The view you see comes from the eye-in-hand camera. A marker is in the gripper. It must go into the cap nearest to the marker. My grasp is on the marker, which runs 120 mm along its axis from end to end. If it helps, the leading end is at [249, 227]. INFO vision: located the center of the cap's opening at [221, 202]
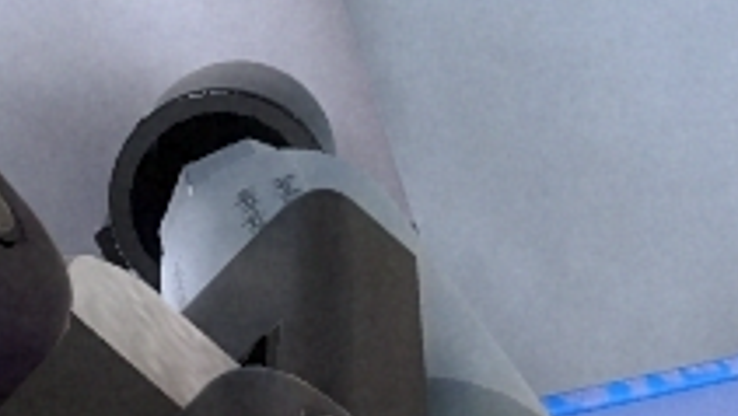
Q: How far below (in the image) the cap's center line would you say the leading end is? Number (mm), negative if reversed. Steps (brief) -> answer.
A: Leading end at [249, 227], cap at [221, 202]
Gap along the axis ≈ 17.8 mm
Pushed straight in, it lands at [259, 197]
Its miss has a component of 4.6 px toward the top of the picture
Scale that way ≈ 10.18 px/mm
Offset = 4.6 / 10.18 = 0.5 mm
So: -0.5
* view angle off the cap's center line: 10°
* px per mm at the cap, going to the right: 10.3
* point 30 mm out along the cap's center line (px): [199, 255]
